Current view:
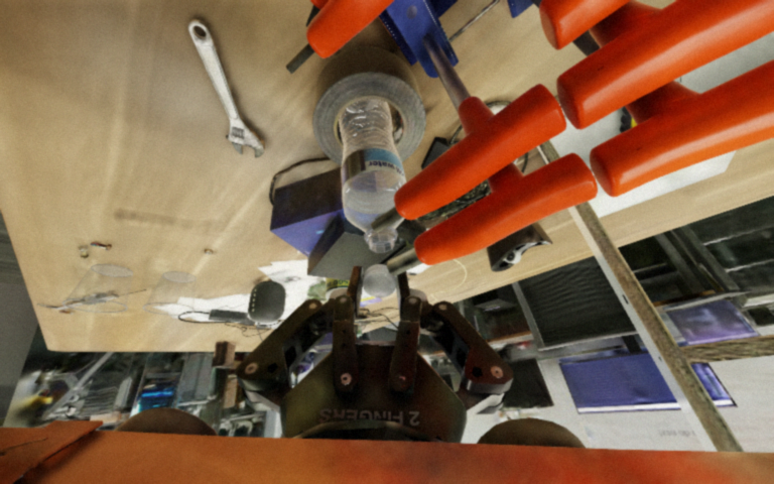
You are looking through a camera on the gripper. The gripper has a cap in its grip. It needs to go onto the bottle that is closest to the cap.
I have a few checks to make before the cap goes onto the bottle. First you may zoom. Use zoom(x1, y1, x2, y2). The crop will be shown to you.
zoom(320, 190, 430, 300)
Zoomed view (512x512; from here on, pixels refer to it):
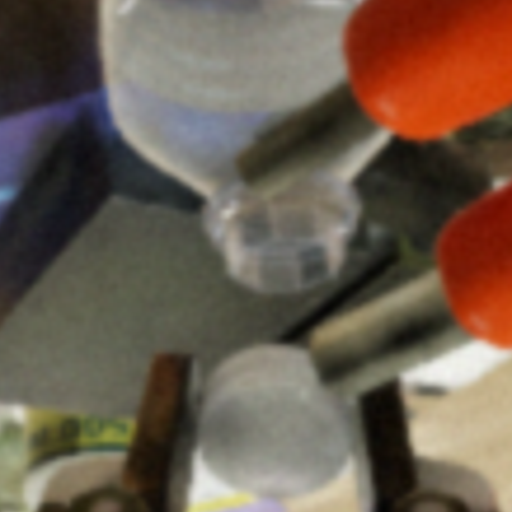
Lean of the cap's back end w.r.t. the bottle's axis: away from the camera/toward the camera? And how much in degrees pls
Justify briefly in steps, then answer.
If it were straight, the cap would be seen about 68° from end-on
It's seen about 42° from end-on
Its back end leans 68 - 42 = 26° toward the camera, so its leading end points away from the camera
So: toward, 26°
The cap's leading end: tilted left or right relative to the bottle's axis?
right
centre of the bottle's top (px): (286, 265)
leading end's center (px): (276, 405)
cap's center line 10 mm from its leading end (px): (275, 444)
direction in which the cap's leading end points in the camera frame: [0.00, -0.56, 0.83]
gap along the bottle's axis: 26.7 mm
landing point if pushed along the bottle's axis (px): (263, 272)
